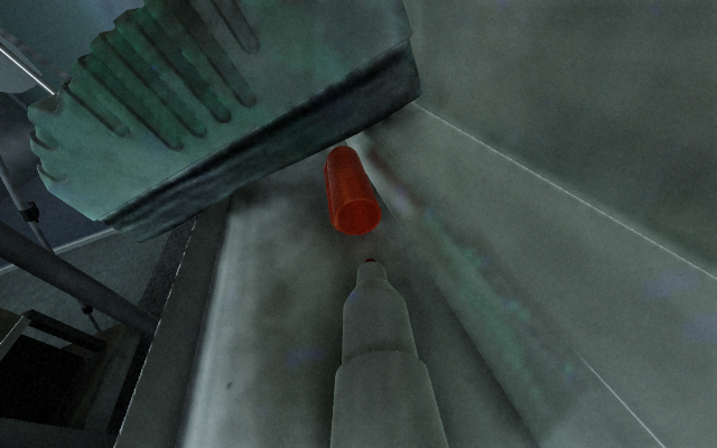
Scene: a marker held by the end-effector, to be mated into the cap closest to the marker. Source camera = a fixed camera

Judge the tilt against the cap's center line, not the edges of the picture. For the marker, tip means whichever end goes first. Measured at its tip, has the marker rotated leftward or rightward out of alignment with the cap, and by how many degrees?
Rightward, 6°
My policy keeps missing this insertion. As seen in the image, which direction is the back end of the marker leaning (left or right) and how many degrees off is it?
Left, 6 degrees
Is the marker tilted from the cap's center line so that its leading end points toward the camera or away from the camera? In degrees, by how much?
Away, 9 degrees
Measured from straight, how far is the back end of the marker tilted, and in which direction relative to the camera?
9°, toward the camera
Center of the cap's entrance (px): (358, 217)
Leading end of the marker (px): (369, 260)
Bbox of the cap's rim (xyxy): [337, 200, 378, 233]
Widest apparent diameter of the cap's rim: 42 px
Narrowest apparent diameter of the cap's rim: 33 px
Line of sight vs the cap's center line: 40 degrees
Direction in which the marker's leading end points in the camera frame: [-0.03, -0.54, 0.84]
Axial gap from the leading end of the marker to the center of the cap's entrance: 18.8 mm
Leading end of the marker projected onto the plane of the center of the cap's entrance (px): (358, 218)
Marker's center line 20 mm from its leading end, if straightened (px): (388, 330)
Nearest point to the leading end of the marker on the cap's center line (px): (369, 260)
